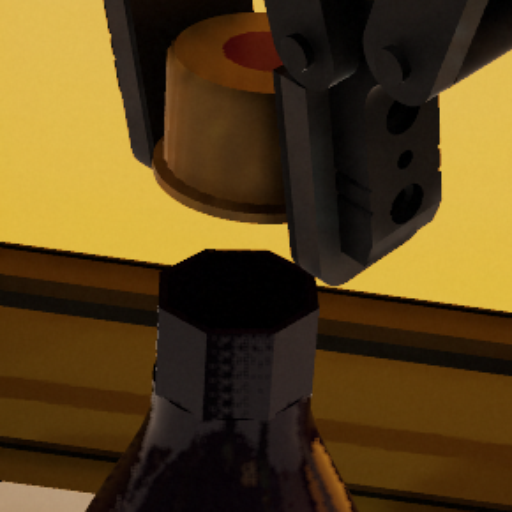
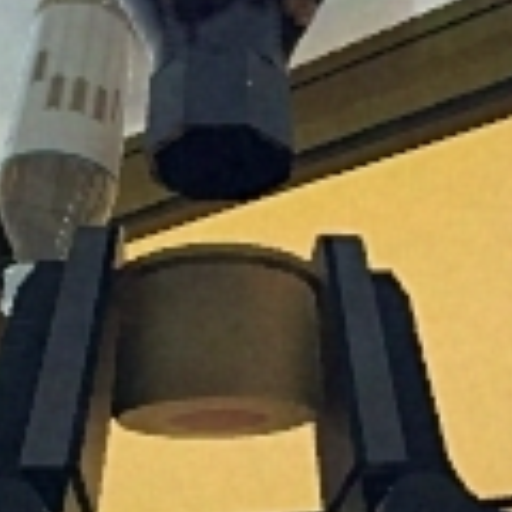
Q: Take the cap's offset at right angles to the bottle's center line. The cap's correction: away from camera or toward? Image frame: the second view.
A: Toward the camera.

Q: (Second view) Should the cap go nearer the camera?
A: Yes

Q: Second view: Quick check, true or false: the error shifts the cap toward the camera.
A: False
